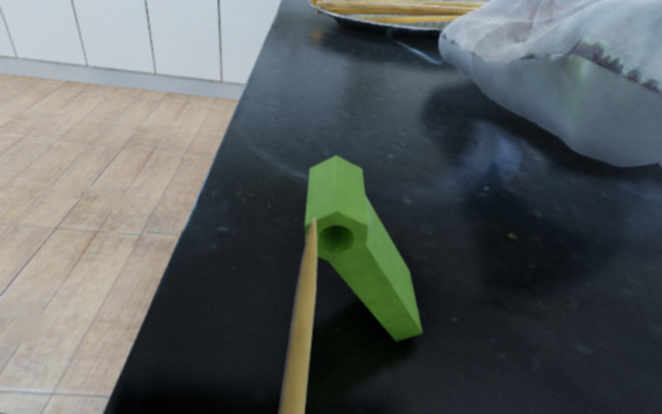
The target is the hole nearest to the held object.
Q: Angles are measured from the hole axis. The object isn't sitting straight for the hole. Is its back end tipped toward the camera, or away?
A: Away
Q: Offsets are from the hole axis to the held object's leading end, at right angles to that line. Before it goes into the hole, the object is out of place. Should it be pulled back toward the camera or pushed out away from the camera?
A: Pushed out
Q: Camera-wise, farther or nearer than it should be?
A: Nearer
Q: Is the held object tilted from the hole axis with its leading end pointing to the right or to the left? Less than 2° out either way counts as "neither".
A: neither
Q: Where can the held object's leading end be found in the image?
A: [314, 218]
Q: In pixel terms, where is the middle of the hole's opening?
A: [336, 239]
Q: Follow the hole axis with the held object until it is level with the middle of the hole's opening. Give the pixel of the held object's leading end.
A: [314, 214]
